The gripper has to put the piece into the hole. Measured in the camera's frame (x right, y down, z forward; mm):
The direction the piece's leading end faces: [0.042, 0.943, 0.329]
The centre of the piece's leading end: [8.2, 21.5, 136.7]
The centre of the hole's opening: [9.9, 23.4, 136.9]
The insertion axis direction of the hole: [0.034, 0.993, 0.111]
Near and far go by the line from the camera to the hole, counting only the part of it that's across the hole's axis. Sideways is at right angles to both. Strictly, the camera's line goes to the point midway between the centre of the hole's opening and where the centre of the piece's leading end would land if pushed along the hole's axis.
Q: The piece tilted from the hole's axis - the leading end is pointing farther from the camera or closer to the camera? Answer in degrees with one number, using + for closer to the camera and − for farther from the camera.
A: -13
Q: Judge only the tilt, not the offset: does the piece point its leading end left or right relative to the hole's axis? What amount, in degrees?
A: 0°
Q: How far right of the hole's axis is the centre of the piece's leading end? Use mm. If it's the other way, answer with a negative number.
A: -1.6
